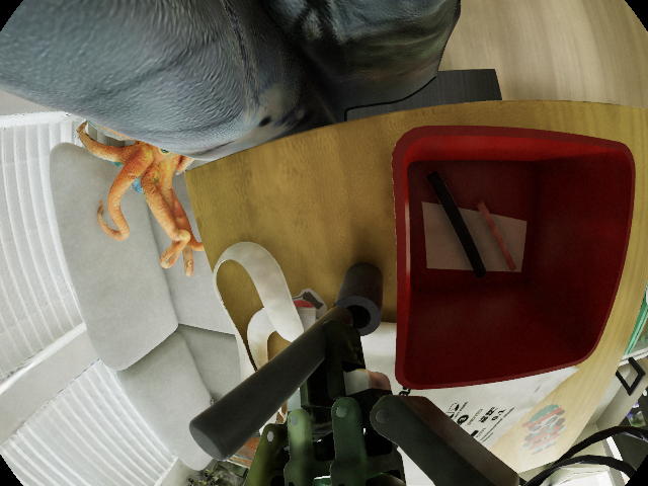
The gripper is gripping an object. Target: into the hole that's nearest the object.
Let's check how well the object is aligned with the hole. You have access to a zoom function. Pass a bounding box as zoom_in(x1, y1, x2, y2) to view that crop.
zoom_in(250, 230, 440, 420)
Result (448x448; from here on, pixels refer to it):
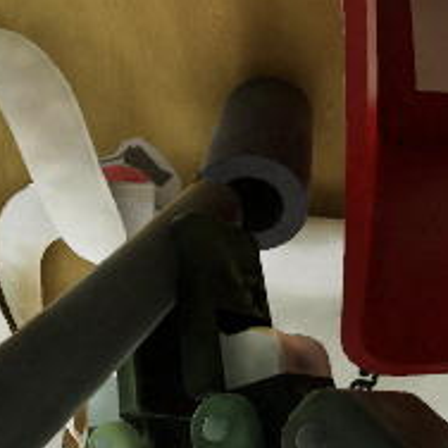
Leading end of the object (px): (214, 206)
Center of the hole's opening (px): (249, 205)
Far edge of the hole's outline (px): (242, 232)
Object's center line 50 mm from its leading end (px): (114, 307)
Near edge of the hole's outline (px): (257, 177)
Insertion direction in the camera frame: [0.22, -0.31, 0.93]
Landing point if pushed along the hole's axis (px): (224, 175)
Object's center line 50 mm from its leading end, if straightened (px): (168, 353)
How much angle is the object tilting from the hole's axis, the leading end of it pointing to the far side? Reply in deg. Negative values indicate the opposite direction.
+7
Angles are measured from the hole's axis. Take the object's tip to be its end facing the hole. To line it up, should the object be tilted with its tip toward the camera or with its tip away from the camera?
Tilt it 7° with its tip toward the camera.
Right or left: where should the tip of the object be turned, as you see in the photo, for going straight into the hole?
left
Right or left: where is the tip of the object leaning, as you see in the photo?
right
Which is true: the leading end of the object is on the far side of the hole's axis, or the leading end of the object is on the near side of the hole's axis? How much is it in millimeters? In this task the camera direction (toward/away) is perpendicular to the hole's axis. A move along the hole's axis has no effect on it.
Near side, 7.5 mm
